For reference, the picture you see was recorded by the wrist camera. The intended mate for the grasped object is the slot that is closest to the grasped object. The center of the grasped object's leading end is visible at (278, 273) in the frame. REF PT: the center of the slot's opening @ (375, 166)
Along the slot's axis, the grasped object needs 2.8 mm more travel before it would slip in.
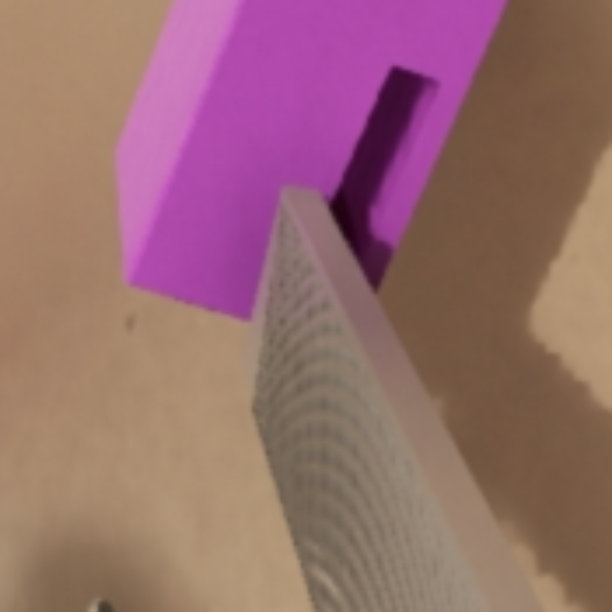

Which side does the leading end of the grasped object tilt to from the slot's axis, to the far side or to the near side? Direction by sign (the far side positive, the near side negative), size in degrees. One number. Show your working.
Leading end at (278, 273)
50 mm back along its center line: (370, 489)
If it were straight, that would be at (338, 533)
The difference has a component of 32.0 px to the near side
At about 10.24 px/mm, that's 32.0 / 10.24 = 3.1 mm
Its back end leans asin(3.1 / 50) = 4° that way, so its leading end points to the far side
Answer: +4
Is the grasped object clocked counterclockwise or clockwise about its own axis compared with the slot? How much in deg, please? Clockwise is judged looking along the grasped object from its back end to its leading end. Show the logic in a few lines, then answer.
Across its leading end, its midline runs from (260, 270) to (296, 277)
Matched to the slot, that would run from (261, 268) to (296, 279)
So it's rolled about 7° counterclockwise
Answer: Counterclockwise, 7 deg
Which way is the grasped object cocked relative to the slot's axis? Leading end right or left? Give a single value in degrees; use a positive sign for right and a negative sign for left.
-4
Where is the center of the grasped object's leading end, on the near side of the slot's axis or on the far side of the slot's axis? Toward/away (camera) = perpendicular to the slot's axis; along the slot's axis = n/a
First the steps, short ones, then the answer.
Leading end at (278, 273), slot at (375, 166)
Gap along the axis ≈ 2.8 mm
Pushed straight in, it lands at (276, 262)
Its miss has a component of 63.8 px to the far side
Scale that way ≈ 8.53 px/mm
Offset = 63.8 / 8.53 = 7.5 mm
Answer: Far side
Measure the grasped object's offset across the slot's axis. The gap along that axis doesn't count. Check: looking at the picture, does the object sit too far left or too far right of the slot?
Too far left
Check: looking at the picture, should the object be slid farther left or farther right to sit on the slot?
Farther right
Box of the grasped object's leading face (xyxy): [239, 183, 318, 361]
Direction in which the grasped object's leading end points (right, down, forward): [-0.18, -0.30, 0.94]
